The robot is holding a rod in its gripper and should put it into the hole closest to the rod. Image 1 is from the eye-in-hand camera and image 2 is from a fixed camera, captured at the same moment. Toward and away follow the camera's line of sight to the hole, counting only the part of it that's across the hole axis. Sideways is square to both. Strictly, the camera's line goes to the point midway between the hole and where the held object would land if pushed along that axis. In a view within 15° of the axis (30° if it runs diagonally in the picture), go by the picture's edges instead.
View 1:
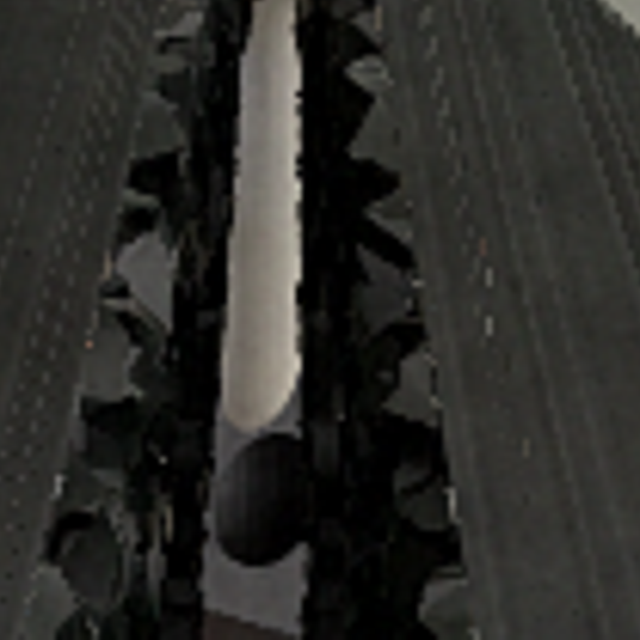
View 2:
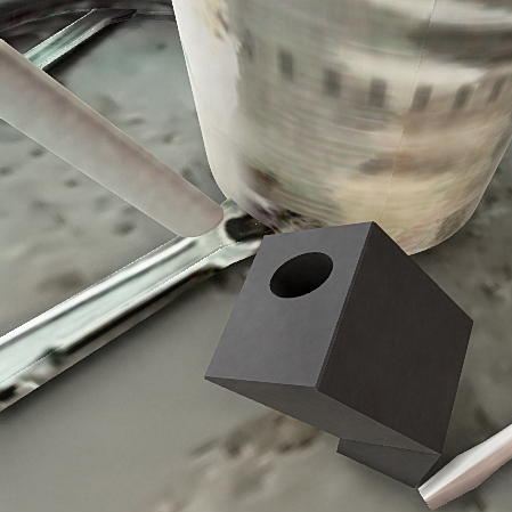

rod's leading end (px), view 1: (261, 380)
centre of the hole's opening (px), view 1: (267, 498)
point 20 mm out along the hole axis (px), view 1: (269, 413)
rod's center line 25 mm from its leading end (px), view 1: (266, 239)
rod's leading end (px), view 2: (203, 223)
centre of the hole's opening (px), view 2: (300, 274)
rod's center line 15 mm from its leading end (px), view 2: (122, 166)
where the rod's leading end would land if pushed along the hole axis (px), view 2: (287, 283)
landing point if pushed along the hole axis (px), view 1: (260, 471)
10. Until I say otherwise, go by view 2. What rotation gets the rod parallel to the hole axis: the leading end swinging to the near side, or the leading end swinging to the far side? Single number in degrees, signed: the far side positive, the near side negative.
1
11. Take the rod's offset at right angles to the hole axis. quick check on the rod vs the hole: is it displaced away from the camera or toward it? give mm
away from the camera, 1.9 mm
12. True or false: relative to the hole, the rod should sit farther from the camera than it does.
False
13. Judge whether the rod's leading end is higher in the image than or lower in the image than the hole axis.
lower
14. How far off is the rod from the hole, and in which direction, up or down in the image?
2.9 mm down
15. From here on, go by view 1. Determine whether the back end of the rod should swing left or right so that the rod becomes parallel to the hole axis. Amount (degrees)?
1 deg left
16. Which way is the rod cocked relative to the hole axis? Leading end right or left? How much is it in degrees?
1 deg left
